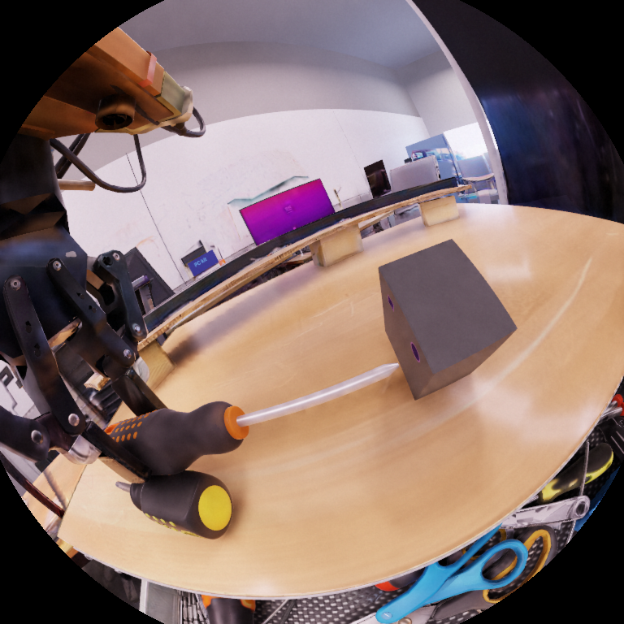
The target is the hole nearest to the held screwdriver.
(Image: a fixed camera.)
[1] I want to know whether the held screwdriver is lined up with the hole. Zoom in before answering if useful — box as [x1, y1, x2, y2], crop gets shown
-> [300, 290, 420, 410]
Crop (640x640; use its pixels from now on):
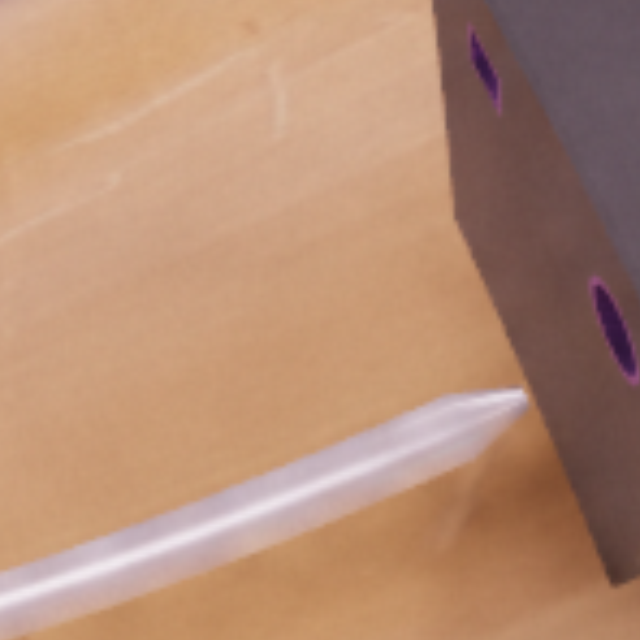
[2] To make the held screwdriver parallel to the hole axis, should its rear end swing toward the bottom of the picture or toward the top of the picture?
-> Up
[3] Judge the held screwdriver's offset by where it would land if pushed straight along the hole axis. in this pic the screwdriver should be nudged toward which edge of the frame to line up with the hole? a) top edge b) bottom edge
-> a
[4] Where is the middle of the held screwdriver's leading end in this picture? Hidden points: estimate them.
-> (525, 397)
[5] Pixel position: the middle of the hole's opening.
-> (614, 330)
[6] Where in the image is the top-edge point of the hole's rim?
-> (595, 284)
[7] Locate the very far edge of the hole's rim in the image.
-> (605, 334)
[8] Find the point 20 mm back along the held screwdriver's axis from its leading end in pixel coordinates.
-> (228, 524)
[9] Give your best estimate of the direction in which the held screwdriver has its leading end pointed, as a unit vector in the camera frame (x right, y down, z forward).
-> [0.91, -0.41, -0.13]
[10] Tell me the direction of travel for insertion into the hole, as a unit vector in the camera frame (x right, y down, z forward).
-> [0.92, -0.37, -0.13]
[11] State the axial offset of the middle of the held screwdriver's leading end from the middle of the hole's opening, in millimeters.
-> 7 mm
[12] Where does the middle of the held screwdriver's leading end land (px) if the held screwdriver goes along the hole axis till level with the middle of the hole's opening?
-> (622, 355)
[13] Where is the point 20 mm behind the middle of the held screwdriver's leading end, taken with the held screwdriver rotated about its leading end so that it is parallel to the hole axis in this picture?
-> (224, 513)
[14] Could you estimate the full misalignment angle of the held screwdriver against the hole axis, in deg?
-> 2°
